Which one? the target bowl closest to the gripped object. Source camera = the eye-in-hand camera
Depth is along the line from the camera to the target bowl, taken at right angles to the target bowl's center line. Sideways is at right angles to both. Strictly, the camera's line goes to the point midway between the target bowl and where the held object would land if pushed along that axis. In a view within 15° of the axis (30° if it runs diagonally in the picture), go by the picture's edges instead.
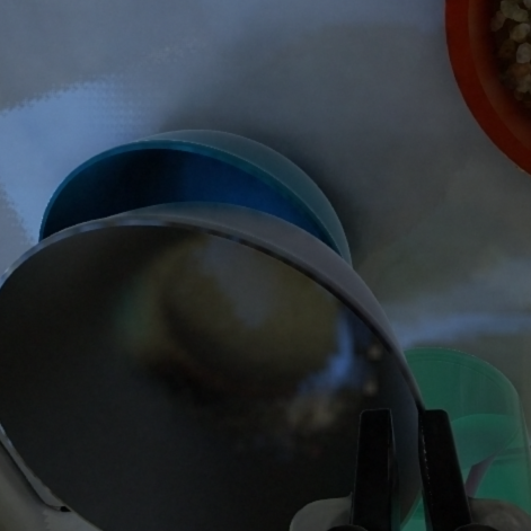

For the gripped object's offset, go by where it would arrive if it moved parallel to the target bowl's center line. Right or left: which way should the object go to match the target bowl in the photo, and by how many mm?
Left, 18.9 mm
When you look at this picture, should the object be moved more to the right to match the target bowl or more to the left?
left
